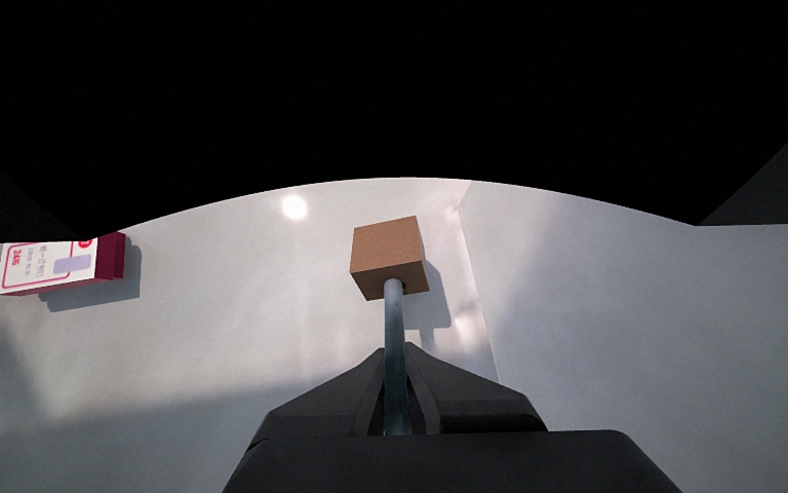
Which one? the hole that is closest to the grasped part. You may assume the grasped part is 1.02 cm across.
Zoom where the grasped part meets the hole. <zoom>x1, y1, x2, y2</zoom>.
<zoom>340, 230, 450, 340</zoom>
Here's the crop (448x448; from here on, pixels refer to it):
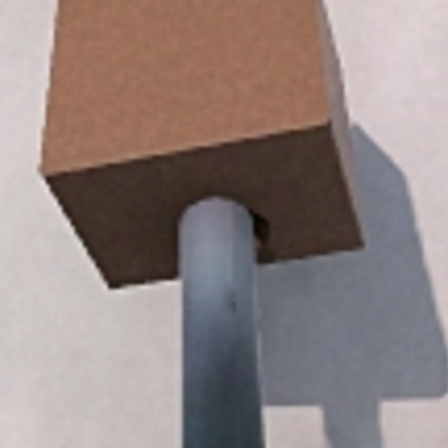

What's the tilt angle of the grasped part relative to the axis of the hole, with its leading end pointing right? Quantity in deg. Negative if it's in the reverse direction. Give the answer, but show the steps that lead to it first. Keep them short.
Leading end at (216, 217)
30 mm back along its center line: (221, 414)
If it were straight, that would be at (221, 417)
The difference has a component of 0.3 px right
At about 8.09 px/mm, that's 0.3 / 8.09 = 0.0 mm
Its rear end leans asin(0.0 / 30) = 0° that way
Final answer: 0

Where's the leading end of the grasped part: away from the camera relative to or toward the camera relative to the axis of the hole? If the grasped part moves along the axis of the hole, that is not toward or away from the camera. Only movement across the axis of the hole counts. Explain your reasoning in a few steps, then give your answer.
Leading end at (216, 217), hole at (229, 232)
Gap along the axis ≈ 1.2 mm
Pushed straight in, it lands at (216, 211)
Its miss has a component of 21.6 px toward the camera
Scale that way ≈ 4.12 px/mm
Offset = 21.6 / 4.12 = 5.2 mm
Final answer: Toward

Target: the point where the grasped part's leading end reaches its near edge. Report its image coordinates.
(215, 194)

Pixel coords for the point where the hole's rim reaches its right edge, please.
(271, 230)

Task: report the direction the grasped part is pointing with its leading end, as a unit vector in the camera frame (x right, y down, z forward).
[-0.02, -0.71, 0.71]

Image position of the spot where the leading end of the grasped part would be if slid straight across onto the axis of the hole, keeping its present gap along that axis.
(230, 238)

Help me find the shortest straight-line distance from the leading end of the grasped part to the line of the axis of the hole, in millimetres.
5.6
